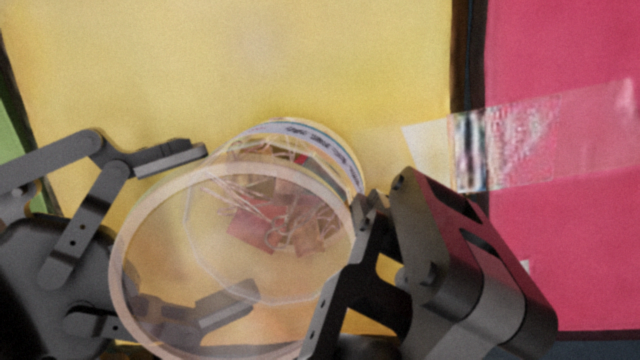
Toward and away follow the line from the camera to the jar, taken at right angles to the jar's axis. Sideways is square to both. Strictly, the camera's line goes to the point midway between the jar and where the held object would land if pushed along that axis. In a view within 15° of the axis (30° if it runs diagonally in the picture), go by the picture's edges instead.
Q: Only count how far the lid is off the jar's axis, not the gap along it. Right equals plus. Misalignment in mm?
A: -0.9 mm

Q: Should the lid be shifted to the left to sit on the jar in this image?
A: No

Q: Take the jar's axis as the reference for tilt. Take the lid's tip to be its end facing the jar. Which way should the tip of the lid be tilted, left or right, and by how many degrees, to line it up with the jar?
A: Right, 19 degrees

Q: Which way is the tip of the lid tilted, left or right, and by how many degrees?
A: Left, 19 degrees
